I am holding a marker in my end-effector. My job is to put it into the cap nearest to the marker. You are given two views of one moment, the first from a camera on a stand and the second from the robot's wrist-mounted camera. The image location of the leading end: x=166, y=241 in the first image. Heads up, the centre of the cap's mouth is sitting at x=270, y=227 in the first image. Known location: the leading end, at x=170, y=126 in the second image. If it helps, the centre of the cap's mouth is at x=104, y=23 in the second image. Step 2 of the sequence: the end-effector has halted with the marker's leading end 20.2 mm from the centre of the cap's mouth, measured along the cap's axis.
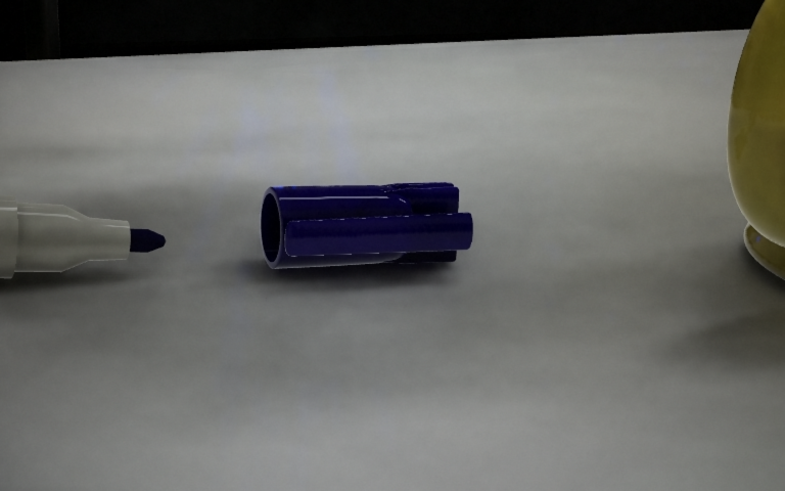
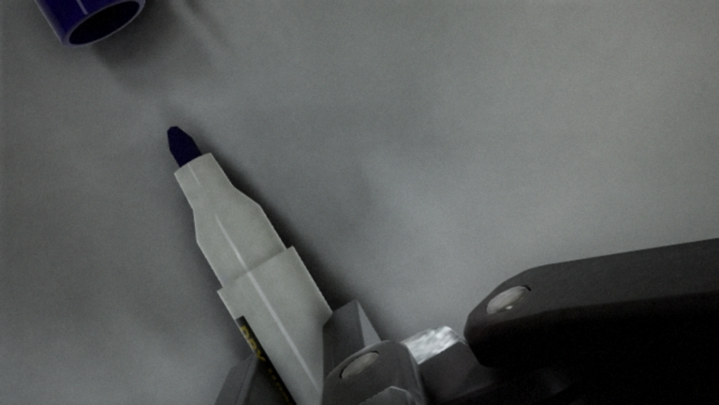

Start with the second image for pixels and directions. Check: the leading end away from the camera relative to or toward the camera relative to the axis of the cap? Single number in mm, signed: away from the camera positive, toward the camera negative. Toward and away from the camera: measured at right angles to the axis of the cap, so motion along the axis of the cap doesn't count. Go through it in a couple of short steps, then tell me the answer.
The second image: leading end at x=170, y=126, cap at x=104, y=23
The first image: leading end at x=166, y=241, cap at x=270, y=227
Let g be the gap along the axis, d the offset away from the second image's camera, and s the offset to the right in the second image
s ≈ 0.1 mm
In the second image it looks 19.9 mm out along the axis: 0.96 g + 0.3 d = 19.9
In the first image it looks 1.9 mm across the axis (down is positive): 0.89 d + 0.46 s = 1.9
Solving: g = 20.1 mm, d = 2.1 mm
Answer: +2.1

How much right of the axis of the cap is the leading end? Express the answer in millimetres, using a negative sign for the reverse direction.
+0.1

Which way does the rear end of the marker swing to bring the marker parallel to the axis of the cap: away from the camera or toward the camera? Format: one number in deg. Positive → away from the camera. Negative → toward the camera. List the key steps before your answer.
If it were straight, the marker would be seen about 81° from end-on
It's seen about 78° from end-on
Its rear end leans 81 - 78 = 3° toward the camera, so its leading end points away from the camera
Answer: +3

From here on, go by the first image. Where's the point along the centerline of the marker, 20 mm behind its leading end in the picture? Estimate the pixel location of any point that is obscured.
x=58, y=238

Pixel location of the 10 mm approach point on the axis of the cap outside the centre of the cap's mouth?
x=219, y=229

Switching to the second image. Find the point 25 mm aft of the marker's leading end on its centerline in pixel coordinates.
x=244, y=250

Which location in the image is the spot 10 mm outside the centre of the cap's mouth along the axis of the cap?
x=136, y=73

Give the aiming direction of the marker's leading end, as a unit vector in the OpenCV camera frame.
[-0.52, -0.86, 0.01]

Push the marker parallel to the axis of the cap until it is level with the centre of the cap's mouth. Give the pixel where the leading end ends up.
x=107, y=26

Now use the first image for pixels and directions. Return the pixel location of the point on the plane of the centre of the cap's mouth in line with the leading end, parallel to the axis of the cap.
x=269, y=237

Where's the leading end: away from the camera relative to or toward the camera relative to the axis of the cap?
Away

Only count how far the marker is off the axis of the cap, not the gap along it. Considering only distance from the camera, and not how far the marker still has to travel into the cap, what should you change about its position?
Move it closer to the camera
